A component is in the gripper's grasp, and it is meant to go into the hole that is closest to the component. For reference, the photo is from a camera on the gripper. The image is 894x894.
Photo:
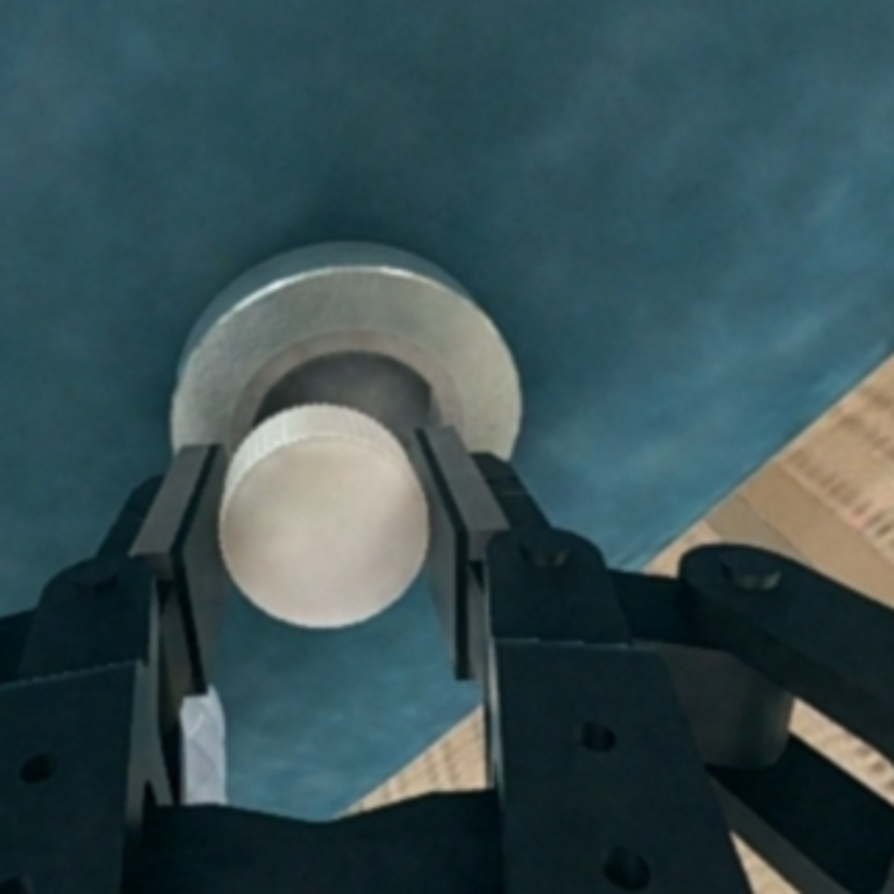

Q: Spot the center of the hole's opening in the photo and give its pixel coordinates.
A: (347, 437)
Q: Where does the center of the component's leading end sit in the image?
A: (319, 495)
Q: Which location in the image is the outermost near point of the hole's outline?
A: (333, 352)
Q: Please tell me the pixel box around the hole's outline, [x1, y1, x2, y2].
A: [251, 350, 442, 513]
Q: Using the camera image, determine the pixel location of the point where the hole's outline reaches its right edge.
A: (442, 420)
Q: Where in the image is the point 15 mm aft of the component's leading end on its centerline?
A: (324, 528)
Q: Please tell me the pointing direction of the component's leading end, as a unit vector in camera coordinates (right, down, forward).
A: [-0.03, -0.24, 0.97]
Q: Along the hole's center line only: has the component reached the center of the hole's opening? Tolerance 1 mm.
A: no
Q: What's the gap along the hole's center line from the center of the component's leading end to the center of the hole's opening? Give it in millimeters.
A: 13.7 mm
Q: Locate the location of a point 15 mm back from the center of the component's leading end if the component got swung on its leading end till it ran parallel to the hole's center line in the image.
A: (328, 554)
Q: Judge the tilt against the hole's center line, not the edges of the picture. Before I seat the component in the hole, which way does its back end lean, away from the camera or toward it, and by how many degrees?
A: Toward the camera, by 18 degrees.
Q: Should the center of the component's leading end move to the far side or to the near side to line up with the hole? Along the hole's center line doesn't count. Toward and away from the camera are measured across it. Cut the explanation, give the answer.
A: near side
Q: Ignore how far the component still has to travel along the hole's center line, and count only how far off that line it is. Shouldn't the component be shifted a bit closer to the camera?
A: Yes
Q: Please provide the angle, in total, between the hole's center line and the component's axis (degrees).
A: 18°
